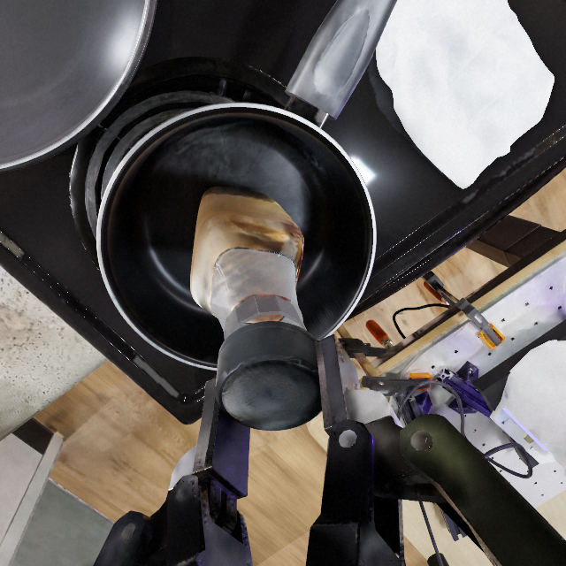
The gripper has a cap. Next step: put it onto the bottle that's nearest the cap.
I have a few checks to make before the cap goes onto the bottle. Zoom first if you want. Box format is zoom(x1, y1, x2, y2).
zoom(200, 260, 360, 420)
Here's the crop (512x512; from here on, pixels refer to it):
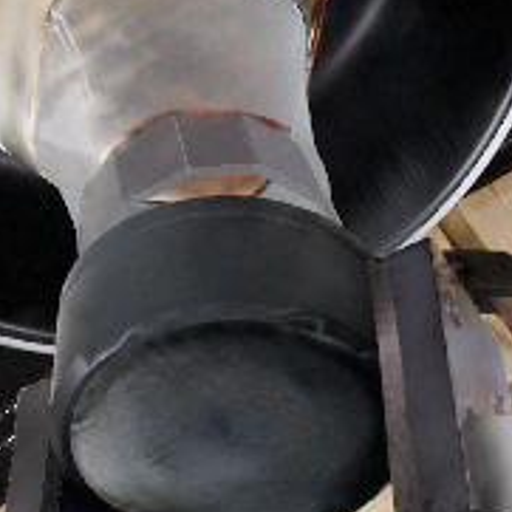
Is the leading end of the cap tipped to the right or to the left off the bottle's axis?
right
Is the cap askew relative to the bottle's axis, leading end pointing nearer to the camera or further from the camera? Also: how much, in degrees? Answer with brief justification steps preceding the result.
Leading end at [228, 316]
10 mm back along its center line: [230, 378]
If it were straight, that would be at [241, 363]
The difference has a component of 12.3 px further from the camera
At about 7.35 px/mm, that's 12.3 / 7.35 = 1.7 mm
Its rear end leans asin(1.7 / 10) = 10° that way, so its leading end points nearer to the camera
=> nearer, 10°
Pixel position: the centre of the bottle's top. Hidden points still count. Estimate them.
[220, 288]
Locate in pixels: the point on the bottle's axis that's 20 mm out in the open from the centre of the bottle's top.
[245, 382]
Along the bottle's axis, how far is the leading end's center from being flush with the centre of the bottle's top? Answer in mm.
6.2 mm
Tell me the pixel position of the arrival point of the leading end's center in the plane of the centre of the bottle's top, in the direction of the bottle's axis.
[221, 289]
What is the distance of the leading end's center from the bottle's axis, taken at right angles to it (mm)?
0.2 mm
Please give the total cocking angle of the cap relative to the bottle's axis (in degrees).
14°
